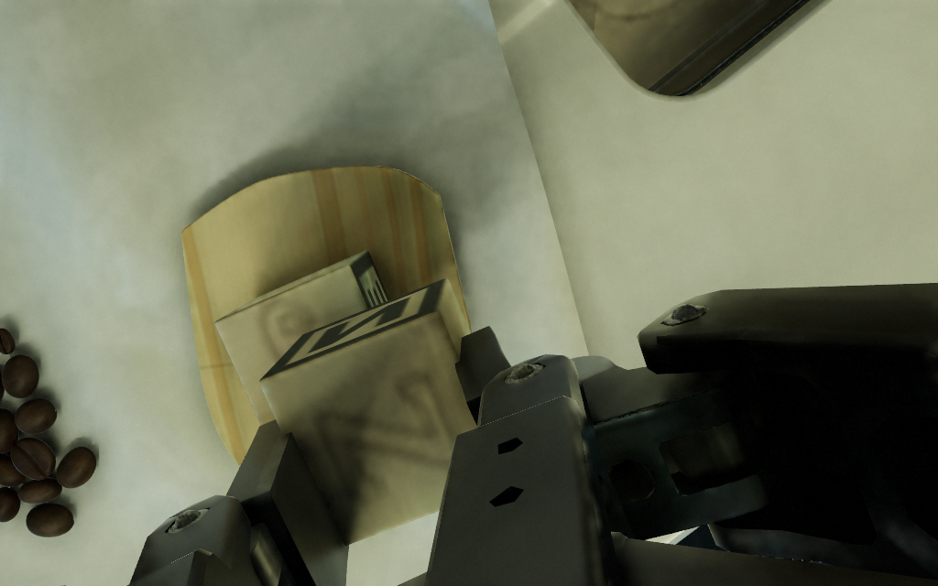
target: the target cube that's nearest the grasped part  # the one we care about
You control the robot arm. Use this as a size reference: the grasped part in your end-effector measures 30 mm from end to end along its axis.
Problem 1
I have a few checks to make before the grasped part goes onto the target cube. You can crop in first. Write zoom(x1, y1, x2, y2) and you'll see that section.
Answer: zoom(190, 0, 760, 570)
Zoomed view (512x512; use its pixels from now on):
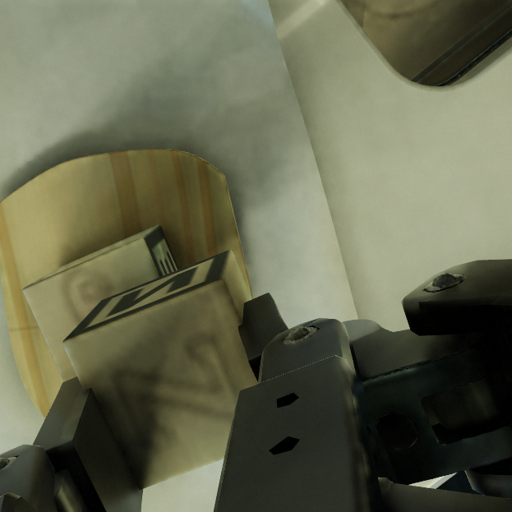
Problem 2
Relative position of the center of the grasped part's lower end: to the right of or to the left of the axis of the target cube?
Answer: right
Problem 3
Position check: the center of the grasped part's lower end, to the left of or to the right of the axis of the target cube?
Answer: right
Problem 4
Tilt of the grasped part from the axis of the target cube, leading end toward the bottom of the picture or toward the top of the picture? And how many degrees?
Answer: 2° up
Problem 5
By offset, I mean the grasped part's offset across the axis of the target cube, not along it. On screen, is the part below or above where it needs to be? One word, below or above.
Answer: below
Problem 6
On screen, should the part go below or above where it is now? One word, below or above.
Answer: above
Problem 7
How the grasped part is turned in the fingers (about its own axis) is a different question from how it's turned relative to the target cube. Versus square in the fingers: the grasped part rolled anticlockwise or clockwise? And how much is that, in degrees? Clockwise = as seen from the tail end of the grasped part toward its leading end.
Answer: 1° clockwise
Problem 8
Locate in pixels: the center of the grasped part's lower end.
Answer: (192, 339)
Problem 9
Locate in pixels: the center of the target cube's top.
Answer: (108, 324)
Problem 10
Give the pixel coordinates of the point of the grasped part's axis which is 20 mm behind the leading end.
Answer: (184, 368)
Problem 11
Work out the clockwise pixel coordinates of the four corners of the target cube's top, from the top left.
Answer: (17, 289), (142, 235), (198, 359), (75, 410)
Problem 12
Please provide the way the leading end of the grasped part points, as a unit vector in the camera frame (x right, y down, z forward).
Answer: [0.00, -0.17, 0.98]
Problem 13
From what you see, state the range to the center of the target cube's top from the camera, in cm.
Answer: 16.7 cm
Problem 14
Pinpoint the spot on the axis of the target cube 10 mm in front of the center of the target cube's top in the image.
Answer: (99, 335)
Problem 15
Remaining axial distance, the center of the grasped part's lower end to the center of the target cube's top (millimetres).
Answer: 6.4 mm
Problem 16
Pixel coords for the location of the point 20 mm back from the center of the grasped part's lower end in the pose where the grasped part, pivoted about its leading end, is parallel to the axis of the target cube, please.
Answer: (184, 365)
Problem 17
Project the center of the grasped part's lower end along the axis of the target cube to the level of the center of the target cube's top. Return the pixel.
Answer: (195, 332)
